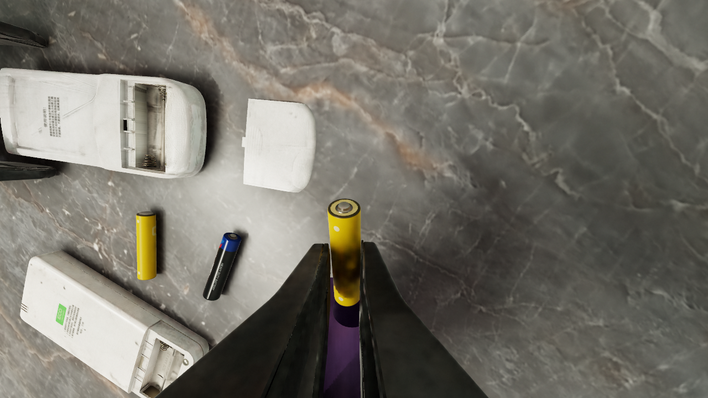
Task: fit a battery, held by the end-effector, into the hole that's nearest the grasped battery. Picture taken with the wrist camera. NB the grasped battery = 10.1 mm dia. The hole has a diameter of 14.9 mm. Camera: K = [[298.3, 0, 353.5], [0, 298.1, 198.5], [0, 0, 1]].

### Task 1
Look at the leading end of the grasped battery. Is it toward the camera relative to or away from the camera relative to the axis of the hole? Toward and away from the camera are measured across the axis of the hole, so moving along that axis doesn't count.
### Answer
away
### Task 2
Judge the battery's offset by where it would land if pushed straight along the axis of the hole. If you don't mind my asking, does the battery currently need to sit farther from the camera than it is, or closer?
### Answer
closer
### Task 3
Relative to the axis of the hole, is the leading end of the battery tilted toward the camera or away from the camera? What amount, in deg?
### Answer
toward, 2 deg
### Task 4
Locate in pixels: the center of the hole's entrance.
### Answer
(352, 308)
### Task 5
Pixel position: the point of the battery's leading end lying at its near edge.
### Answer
(347, 308)
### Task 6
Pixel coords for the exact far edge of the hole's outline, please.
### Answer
(351, 292)
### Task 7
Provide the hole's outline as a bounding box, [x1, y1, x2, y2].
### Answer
[332, 292, 372, 327]
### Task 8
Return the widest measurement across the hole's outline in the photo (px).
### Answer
40 px
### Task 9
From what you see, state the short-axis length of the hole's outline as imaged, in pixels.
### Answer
35 px
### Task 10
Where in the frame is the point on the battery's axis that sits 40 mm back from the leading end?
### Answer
(344, 214)
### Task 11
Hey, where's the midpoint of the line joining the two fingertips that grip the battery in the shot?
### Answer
(346, 261)
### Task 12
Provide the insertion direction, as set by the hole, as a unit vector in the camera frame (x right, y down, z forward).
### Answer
[0.01, 0.81, 0.59]
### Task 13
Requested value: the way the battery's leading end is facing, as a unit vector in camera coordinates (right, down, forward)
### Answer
[0.01, 0.82, 0.57]
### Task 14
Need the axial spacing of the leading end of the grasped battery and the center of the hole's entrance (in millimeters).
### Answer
2 mm
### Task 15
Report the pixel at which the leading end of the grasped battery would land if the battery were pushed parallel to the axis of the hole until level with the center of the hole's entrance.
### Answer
(347, 300)
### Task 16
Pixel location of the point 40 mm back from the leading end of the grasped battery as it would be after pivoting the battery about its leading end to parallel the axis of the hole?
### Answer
(344, 216)
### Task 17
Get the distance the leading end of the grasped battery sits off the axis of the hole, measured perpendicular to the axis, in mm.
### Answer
4 mm
